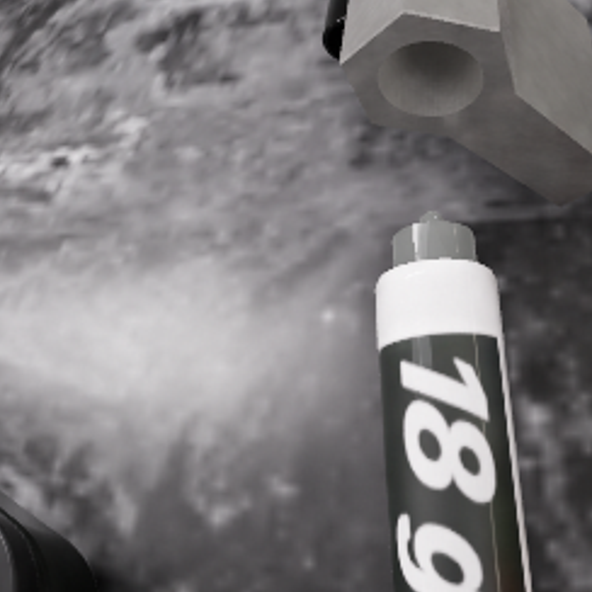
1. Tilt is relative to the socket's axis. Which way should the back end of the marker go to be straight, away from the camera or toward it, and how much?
Toward the camera, 7.8 degrees.
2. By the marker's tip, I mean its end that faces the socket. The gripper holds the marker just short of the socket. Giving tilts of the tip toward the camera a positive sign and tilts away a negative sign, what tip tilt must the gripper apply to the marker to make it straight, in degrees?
-7.8°
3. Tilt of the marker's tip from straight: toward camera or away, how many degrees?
Toward, 7.8°
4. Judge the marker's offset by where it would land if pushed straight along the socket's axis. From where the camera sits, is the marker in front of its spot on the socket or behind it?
behind
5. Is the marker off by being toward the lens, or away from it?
Away from the lens, 1.8 mm.
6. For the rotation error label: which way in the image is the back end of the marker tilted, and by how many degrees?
Right, 3.8°
